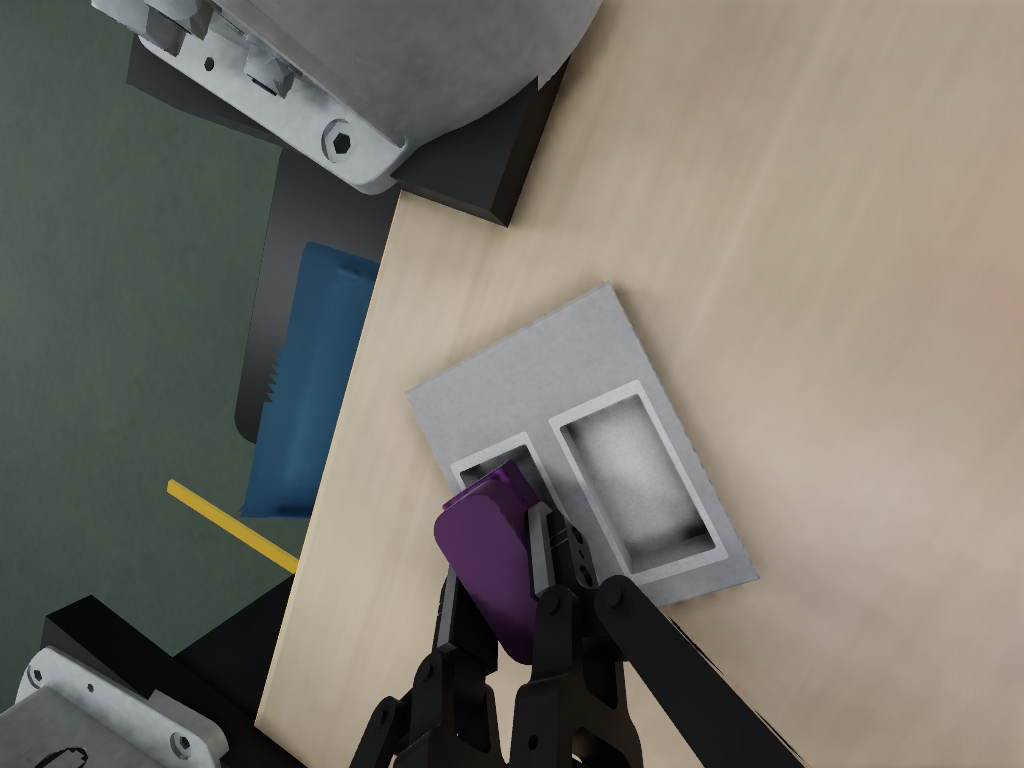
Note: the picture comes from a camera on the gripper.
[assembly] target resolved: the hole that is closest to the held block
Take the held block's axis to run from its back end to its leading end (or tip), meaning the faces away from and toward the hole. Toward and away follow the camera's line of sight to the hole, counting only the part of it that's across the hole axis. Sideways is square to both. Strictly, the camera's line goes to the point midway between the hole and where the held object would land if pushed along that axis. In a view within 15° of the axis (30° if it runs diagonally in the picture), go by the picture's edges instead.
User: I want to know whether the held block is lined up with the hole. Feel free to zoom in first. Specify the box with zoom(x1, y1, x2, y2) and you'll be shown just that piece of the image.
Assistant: zoom(330, 390, 650, 710)
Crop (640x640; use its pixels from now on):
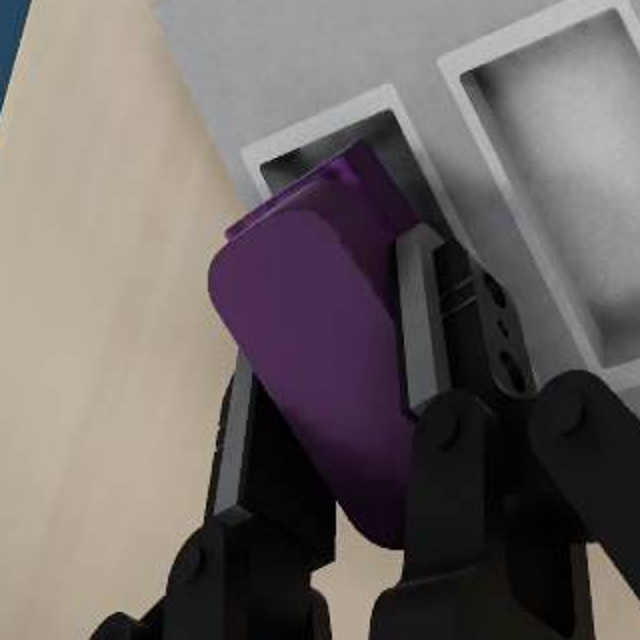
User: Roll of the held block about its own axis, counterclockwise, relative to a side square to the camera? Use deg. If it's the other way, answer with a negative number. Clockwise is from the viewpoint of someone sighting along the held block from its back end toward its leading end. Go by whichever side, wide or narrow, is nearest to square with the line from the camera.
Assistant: -24
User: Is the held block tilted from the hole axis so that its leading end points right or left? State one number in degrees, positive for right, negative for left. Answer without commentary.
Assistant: +2
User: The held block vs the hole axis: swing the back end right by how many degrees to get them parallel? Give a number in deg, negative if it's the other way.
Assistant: +2
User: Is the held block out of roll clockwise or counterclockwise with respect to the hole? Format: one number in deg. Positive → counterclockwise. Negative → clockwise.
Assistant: +10
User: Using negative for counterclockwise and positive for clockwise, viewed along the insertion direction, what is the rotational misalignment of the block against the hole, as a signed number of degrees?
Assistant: -10°
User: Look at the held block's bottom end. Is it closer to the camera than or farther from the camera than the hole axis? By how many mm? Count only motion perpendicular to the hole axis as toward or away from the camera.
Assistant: 3.2 mm farther
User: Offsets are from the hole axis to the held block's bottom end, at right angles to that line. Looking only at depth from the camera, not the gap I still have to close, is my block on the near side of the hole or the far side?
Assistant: It's on the far side.
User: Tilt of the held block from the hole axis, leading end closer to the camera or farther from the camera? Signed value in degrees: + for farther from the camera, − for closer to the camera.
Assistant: +2
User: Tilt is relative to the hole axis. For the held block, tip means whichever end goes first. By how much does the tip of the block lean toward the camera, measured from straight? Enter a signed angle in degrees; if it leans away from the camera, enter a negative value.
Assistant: -2°
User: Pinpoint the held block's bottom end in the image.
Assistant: x=390, y=299
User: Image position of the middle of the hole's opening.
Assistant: x=390, y=275
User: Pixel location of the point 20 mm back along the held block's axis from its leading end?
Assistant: x=362, y=344
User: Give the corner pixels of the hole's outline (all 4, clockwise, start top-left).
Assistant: x=257, y=165, x=391, y=105, x=532, y=392, x=388, y=437
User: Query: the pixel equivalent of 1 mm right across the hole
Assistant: 4.8
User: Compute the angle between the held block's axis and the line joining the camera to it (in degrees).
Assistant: 28
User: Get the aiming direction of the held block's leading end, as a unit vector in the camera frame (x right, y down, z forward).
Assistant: [0.29, -0.06, 0.96]
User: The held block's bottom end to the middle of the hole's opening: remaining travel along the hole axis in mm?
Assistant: 2.6 mm
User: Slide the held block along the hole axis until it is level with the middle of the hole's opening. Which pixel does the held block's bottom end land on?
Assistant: x=393, y=293
